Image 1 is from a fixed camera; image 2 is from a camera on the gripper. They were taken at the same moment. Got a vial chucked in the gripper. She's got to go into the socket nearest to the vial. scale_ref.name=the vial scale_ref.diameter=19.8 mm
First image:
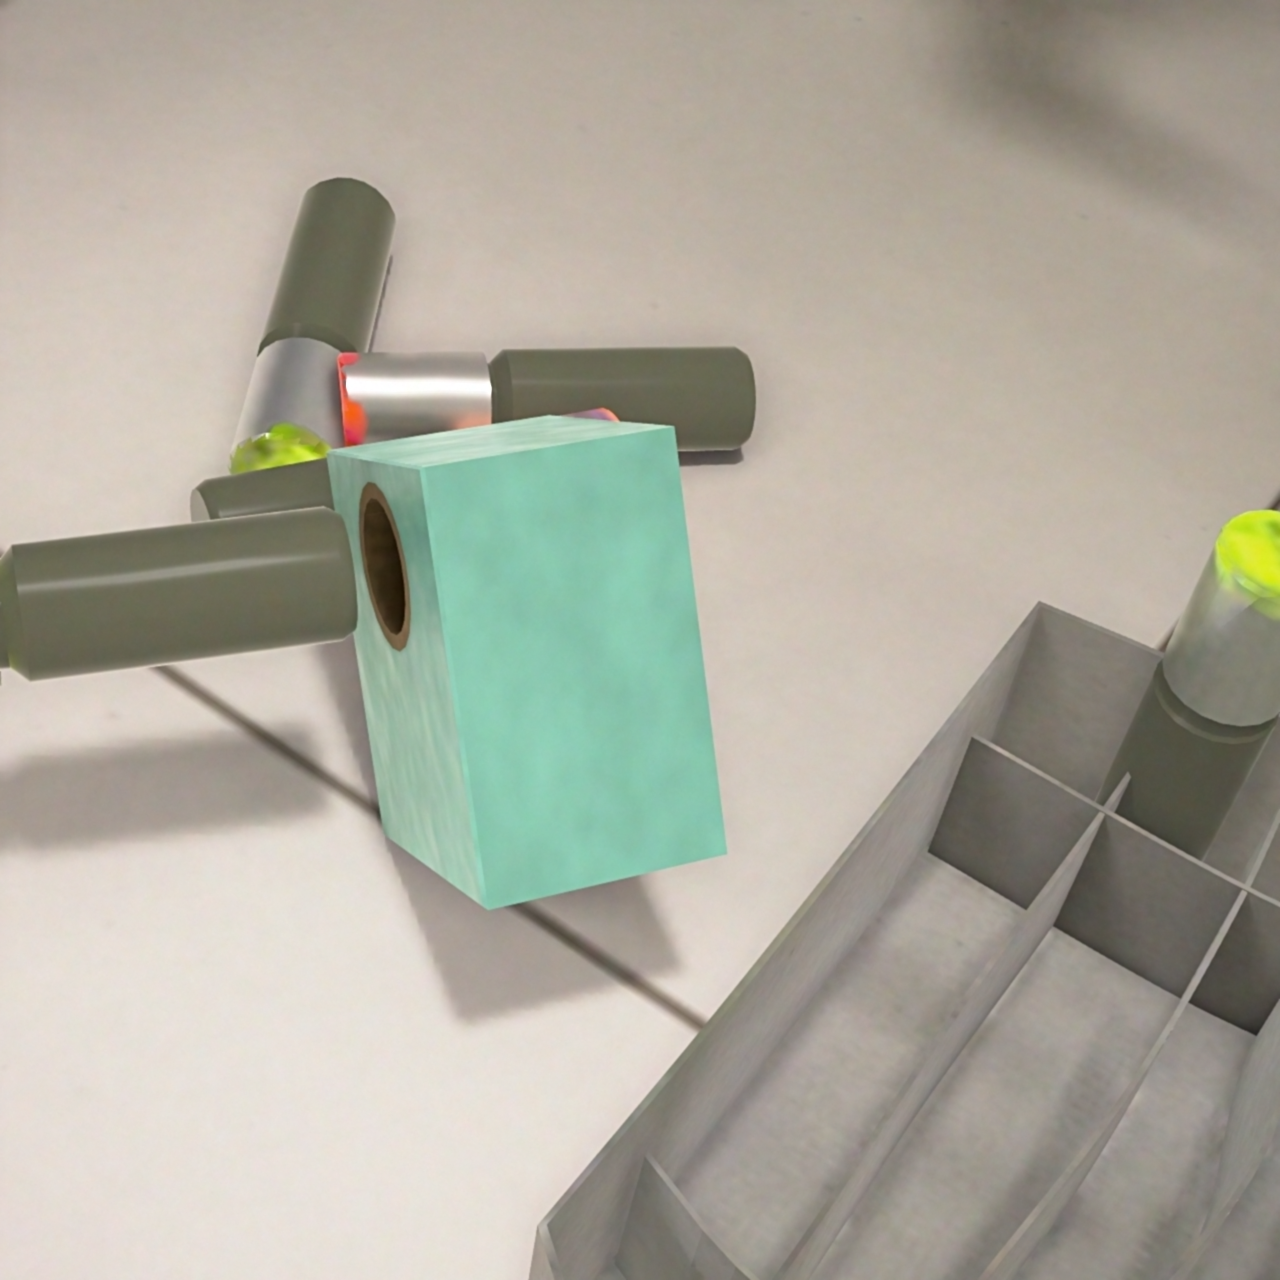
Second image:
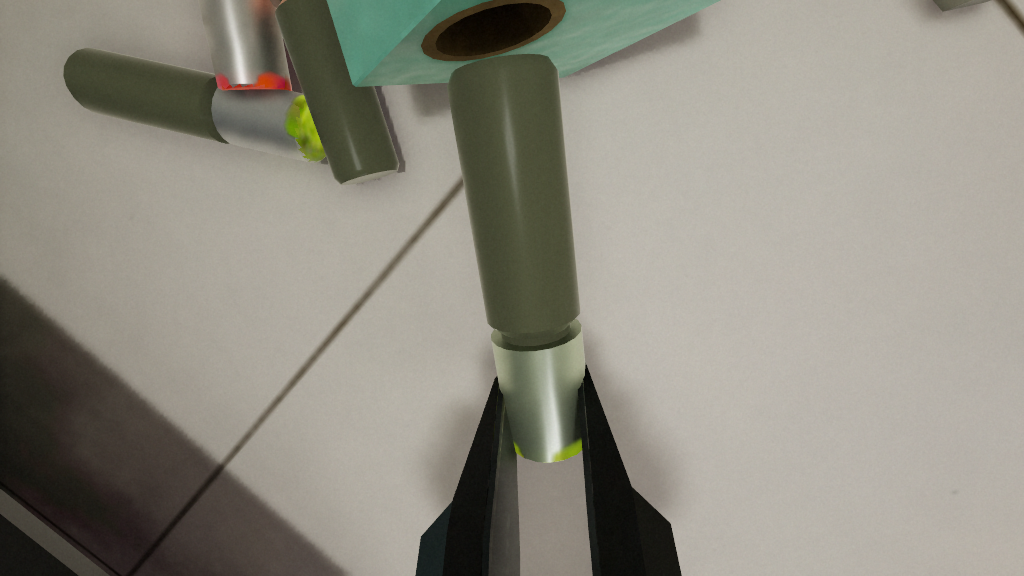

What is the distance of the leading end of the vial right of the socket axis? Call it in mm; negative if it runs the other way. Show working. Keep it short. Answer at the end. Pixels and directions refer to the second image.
Leading end at (500, 68), socket at (493, 32)
Gap along the axis ≈ 5.8 mm
Pushed straight in, it lands at (492, 32)
Its miss has a component of 0.5 px left
Scale that way ≈ 5.79 px/mm
Offset = 0.5 / 5.79 = 0.1 mm
Answer: -0.1
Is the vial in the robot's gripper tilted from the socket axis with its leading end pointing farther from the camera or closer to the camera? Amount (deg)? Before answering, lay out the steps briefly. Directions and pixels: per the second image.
Leading end at (500, 68)
50 mm back along its center line: (535, 326)
If it were straight, that would be at (558, 328)
The difference has a component of 4.8 px farther from the camera
At about 1.67 px/mm, that's 4.8 / 1.67 = 2.9 mm
Its tail end leans asin(2.9 / 50) = 3° that way, so its leading end points closer to the camera
Answer: 3 degrees closer
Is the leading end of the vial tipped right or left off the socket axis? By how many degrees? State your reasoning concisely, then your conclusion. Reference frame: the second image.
Leading end at (500, 68)
50 mm back along its center line: (535, 326)
If it were straight, that would be at (558, 328)
The difference has a component of 23.0 px left
At about 4.77 px/mm, that's 23.0 / 4.77 = 4.8 mm
Its tail end leans asin(4.8 / 50) = 6° that way, so its leading end points right
Answer: 6 degrees right
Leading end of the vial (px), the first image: (346, 571)
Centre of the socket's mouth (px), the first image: (384, 566)
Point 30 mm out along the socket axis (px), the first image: (184, 602)
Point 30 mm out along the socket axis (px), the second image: (531, 203)
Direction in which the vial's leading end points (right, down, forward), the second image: [-0.14, -0.94, -0.30]
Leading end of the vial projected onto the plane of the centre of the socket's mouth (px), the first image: (384, 565)
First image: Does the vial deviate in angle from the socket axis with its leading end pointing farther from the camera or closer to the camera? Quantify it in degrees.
6 degrees closer
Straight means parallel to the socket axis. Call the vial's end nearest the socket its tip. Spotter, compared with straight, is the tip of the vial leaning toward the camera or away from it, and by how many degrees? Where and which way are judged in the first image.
Toward the camera, 6°
